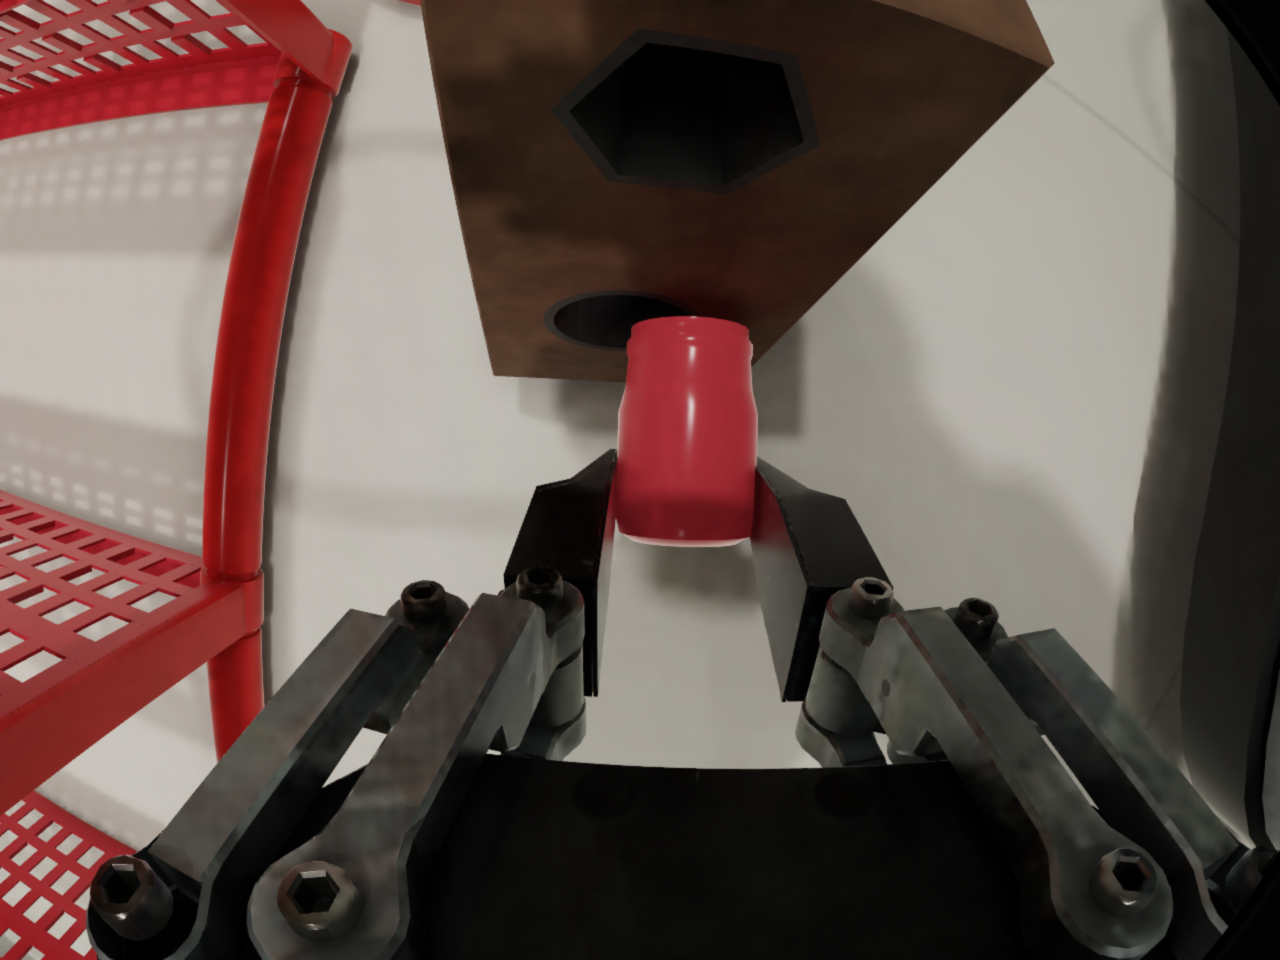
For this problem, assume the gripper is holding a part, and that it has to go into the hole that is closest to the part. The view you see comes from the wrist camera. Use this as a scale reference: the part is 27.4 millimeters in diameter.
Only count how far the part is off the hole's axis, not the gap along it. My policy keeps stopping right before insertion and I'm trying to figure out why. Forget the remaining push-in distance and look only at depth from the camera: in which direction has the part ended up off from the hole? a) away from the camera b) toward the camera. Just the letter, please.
b
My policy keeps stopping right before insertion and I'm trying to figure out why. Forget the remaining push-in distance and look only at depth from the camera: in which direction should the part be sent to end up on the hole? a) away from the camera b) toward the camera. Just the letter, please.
a
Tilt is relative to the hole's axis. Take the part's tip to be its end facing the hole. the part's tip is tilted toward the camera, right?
yes
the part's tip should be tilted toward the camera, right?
no
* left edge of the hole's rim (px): (554, 324)
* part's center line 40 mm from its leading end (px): (684, 530)
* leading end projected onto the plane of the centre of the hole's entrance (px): (690, 315)
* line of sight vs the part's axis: 77°
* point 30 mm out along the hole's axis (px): (618, 464)
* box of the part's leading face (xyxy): [631, 316, 748, 342]
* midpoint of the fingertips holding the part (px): (681, 463)
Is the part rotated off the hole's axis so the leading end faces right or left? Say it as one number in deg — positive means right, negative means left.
1
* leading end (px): (690, 330)
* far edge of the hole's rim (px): (625, 347)
